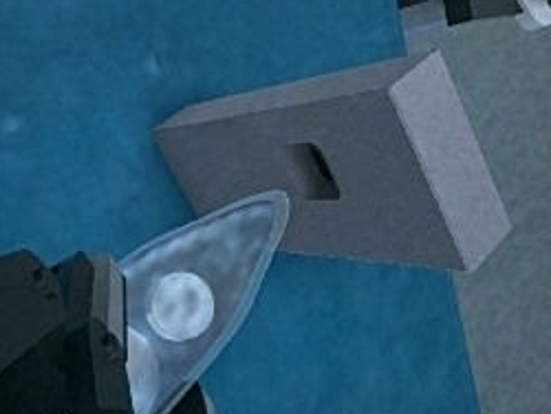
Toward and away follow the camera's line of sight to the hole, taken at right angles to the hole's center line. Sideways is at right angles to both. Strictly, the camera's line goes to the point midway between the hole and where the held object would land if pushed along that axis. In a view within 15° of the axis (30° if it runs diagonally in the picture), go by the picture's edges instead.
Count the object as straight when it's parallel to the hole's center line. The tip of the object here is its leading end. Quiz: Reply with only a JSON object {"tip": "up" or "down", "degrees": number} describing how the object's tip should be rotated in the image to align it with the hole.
{"tip": "down", "degrees": 4}
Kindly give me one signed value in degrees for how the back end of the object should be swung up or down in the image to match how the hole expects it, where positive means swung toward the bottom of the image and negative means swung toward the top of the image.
-4°
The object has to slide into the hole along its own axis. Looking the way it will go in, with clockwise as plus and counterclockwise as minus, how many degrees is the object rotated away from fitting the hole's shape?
-19°
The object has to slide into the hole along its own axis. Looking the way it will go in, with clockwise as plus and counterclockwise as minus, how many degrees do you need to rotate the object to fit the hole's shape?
+19°
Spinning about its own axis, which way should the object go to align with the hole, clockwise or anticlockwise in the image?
It should go clockwise.
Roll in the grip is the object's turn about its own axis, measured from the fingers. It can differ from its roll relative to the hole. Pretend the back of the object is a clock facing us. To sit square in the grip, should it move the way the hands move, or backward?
It should move the way the hands move, 22°.
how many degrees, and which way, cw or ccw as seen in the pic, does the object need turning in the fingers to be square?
22° cw
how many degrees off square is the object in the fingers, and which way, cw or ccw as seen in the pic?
22° ccw
